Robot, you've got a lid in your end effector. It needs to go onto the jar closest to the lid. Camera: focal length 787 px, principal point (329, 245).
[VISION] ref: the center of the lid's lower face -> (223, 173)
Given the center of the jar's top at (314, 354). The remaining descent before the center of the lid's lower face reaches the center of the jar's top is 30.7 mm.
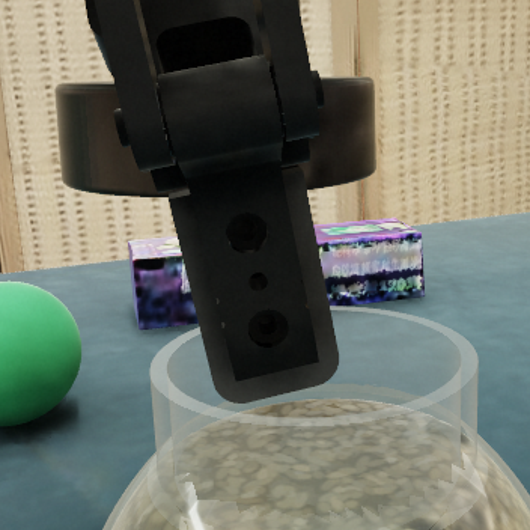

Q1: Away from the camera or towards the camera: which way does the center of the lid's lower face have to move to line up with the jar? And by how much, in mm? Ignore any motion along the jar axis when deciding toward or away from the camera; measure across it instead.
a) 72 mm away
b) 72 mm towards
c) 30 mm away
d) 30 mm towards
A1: d
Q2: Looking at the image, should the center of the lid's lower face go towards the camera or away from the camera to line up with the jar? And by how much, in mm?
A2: towards, 30 mm
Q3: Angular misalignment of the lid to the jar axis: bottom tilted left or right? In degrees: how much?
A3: 0°
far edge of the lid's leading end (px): (228, 157)
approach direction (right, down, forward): [0.03, 0.97, 0.22]
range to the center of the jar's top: 14.9 cm
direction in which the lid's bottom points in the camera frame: [0.02, 0.98, 0.22]
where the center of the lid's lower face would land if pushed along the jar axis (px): (230, 310)
